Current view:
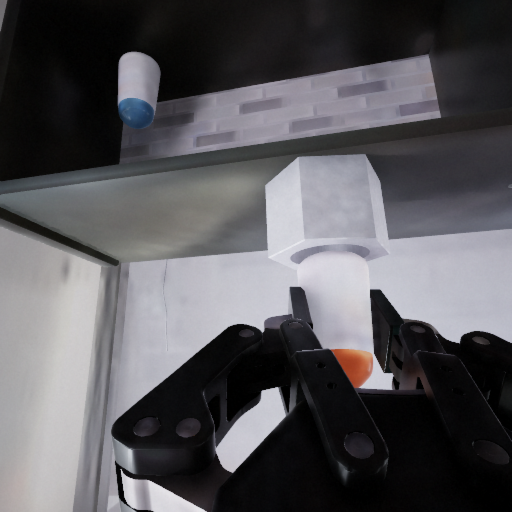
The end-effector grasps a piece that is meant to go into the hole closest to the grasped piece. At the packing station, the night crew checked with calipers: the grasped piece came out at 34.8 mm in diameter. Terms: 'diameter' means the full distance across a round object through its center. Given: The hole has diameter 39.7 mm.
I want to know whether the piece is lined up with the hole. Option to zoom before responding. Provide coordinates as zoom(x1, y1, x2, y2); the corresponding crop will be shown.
zoom(270, 220, 450, 400)
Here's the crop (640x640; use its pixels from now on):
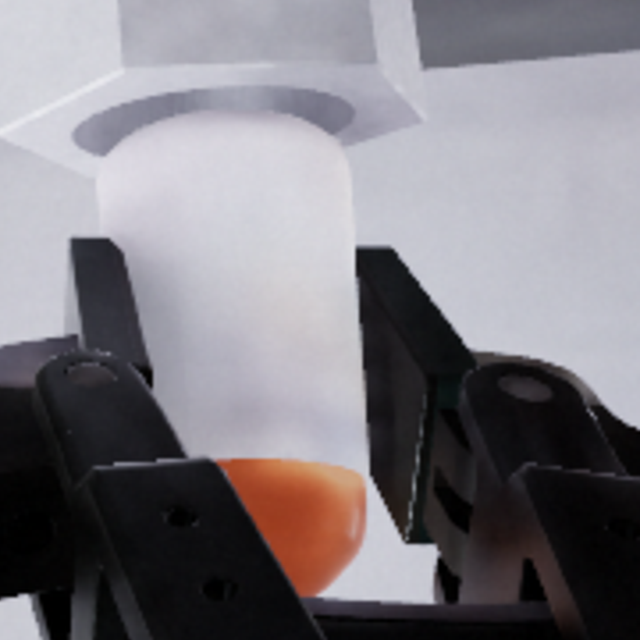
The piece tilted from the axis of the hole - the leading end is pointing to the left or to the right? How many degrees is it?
right, 1°
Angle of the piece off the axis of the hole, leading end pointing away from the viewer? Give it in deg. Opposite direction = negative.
12
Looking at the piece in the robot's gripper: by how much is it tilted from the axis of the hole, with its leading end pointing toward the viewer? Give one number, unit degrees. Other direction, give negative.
-12
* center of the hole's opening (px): (210, 129)
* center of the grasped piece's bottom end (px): (219, 158)
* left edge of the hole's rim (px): (73, 141)
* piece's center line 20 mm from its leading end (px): (230, 291)
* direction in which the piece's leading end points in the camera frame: [0.03, -0.89, 0.46]
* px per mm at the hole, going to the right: 7.1
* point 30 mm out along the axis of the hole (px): (229, 339)
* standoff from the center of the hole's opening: 4 mm
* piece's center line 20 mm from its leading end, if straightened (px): (232, 298)
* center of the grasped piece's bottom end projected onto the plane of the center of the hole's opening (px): (216, 129)
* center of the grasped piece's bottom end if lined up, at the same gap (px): (213, 158)
